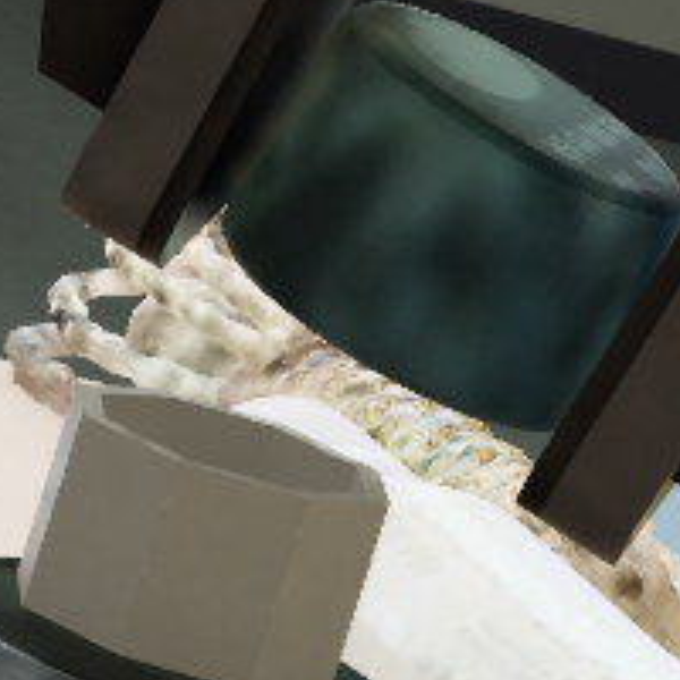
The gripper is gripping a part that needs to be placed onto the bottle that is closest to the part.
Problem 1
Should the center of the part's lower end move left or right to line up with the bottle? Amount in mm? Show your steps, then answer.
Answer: Bottom at (389, 326), bottle at (233, 442)
Gap along the axis ≈ 9.3 mm
Pushed straight on, it lands at (340, 477)
Its miss has a component of 113.4 px right
Scale that way ≈ 17.39 px/mm
Offset = 113.4 / 17.39 = 6.5 mm
Answer: 6.5 mm left
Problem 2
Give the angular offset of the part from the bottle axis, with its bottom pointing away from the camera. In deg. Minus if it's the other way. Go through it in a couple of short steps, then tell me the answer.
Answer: If it were straight, the part would be seen about 80° from end-on
It's seen about 76° from end-on
Its top leans 80 - 76 = 4° towards the camera, so its bottom points away from the camera
Answer: 4
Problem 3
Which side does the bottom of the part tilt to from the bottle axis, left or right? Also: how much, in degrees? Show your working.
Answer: Bottom at (389, 326)
10 mm back along its center line: (476, 180)
If it were straight, that would be at (442, 162)
The difference has a component of 37.3 px right
At about 17.53 px/mm, that's 37.3 / 17.53 = 2.1 mm
Its top leans asin(2.1 / 10) = 12° that way, so its bottom points left
Answer: 12° left
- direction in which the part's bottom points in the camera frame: [-0.49, 0.84, 0.22]
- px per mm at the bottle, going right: 17.4
